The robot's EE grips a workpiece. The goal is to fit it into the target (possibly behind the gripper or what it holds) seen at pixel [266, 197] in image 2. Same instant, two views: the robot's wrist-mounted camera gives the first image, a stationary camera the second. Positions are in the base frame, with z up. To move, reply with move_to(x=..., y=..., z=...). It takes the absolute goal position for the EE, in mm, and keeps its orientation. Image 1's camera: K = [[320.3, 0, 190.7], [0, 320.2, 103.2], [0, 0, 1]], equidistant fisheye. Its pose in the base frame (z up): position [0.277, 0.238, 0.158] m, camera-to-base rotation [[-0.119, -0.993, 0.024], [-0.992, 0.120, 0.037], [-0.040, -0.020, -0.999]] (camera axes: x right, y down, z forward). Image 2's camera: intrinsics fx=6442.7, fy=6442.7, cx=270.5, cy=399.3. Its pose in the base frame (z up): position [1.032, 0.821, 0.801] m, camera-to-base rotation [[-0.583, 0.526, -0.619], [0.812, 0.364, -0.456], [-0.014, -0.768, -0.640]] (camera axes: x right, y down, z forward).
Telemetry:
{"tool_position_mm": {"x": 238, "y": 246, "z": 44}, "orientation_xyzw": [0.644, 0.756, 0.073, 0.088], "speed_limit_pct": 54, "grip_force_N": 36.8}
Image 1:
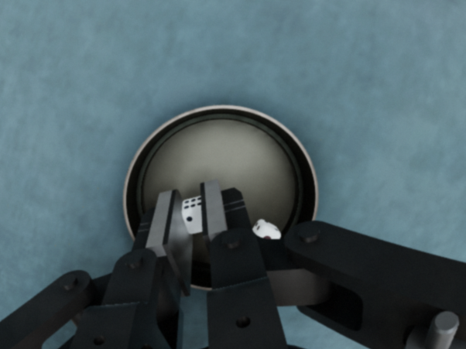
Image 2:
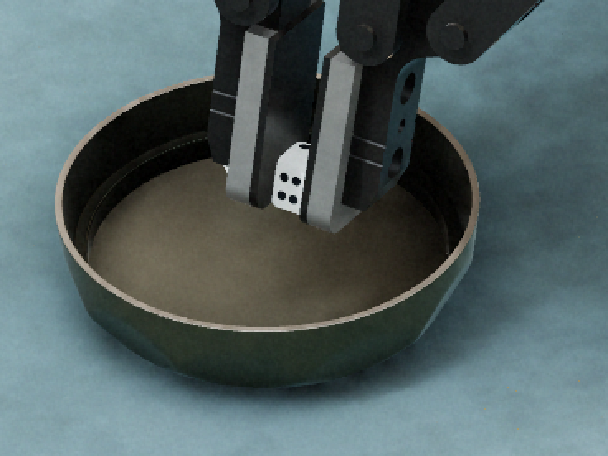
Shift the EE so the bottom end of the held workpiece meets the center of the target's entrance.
move_to(x=236, y=236, z=40)
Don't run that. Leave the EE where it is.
move_to(x=238, y=246, z=44)
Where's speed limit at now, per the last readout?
54%
